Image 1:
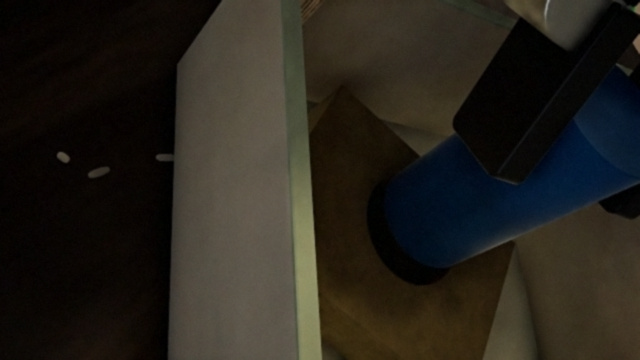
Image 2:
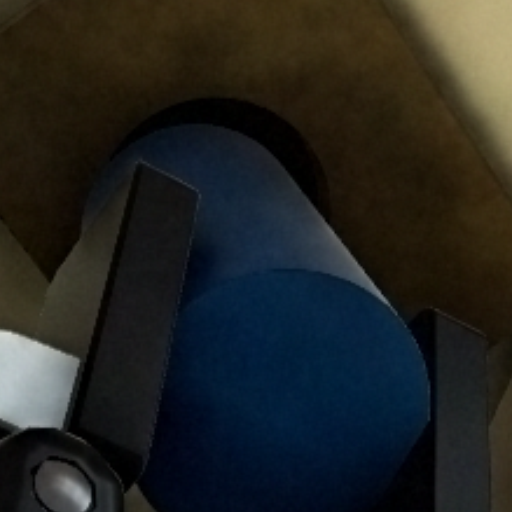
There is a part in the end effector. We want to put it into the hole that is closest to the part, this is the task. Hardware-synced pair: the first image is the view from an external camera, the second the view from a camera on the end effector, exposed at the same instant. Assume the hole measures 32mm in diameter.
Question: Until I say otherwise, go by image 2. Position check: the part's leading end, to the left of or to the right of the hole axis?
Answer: left
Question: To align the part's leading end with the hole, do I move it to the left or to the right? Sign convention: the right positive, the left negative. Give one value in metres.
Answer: 0.0033
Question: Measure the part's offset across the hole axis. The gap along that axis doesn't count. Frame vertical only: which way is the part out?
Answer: Toward the bottom
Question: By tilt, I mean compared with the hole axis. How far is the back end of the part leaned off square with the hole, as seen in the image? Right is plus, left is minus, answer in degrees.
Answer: 2°
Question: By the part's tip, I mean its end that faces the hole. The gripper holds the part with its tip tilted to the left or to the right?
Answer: The tip is tilted to the left.
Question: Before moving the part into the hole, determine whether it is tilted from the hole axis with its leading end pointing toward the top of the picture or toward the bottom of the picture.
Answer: up
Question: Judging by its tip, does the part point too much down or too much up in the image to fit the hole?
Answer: up
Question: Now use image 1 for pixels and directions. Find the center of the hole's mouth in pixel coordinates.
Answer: x=413, y=228
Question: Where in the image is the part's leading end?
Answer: x=428, y=216
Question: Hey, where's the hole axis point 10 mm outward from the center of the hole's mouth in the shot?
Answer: x=437, y=217
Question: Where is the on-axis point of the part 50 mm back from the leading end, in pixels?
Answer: x=575, y=133
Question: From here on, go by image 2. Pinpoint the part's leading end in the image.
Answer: x=192, y=232
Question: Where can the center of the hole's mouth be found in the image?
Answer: x=213, y=216
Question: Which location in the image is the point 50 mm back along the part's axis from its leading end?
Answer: x=260, y=379
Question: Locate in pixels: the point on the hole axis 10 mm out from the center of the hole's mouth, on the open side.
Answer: x=222, y=232
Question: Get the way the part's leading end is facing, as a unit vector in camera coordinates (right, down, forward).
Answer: [-0.14, -0.31, 0.94]
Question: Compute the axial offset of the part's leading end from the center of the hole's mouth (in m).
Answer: 0.0037 m
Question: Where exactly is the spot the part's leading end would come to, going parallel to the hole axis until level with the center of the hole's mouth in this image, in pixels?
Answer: x=189, y=226
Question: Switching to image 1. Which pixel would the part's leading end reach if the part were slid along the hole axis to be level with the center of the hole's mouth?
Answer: x=419, y=220
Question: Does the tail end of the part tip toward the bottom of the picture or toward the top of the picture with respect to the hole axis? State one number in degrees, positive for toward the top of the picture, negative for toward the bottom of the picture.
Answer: 4
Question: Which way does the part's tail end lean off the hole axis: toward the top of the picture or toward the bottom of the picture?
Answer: up
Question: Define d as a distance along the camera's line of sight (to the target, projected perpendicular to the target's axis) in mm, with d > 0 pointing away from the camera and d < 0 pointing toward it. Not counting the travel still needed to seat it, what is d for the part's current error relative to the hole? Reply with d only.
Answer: 3.3
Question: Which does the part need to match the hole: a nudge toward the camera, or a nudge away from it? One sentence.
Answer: It needs a nudge toward the camera.
